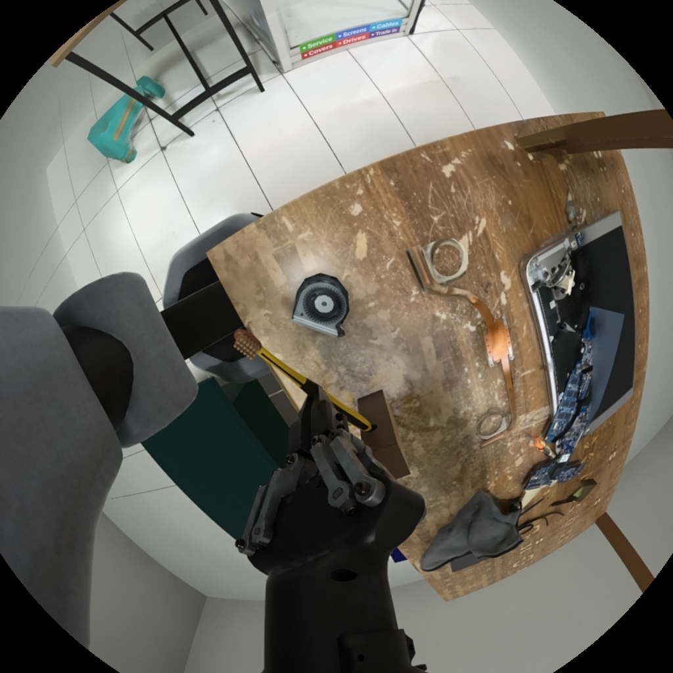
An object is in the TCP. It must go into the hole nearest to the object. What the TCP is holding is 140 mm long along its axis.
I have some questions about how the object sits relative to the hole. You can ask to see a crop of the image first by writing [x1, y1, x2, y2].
[320, 380, 420, 480]
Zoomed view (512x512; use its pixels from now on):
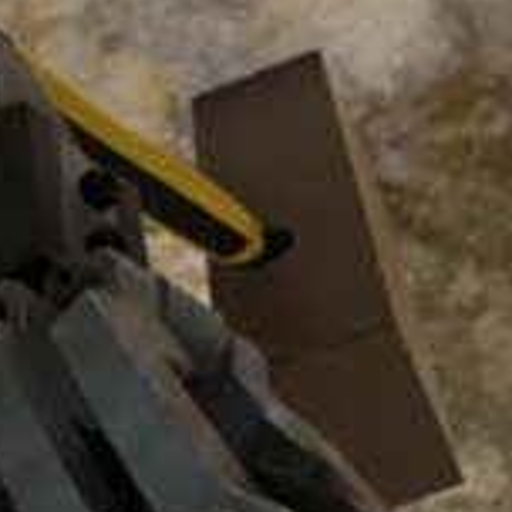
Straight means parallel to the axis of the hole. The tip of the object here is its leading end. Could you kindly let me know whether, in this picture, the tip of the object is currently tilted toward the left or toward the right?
The tip is tilted toward the right.
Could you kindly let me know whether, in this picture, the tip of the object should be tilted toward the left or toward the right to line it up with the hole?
The tip should be tilted toward the left.
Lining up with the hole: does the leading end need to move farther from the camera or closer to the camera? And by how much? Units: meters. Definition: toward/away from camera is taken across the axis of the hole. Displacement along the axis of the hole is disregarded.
farther, 0.005 m
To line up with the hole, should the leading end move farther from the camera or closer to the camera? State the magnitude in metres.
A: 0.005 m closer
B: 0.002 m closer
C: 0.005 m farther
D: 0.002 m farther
C
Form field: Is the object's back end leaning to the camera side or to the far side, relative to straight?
The back end leans 13° to the camera side.
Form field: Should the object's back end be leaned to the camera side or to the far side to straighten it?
The back end should be leaned 13° to the far side.
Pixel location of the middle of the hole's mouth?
[260, 248]
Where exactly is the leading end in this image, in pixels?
[253, 251]
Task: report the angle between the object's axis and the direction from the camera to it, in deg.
47°
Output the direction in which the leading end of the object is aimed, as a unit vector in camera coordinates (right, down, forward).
[0.67, 0.60, 0.44]
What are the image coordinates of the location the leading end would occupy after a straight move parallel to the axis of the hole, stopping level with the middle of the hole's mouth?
[260, 265]
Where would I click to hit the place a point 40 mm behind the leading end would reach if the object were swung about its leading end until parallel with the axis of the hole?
[163, 66]
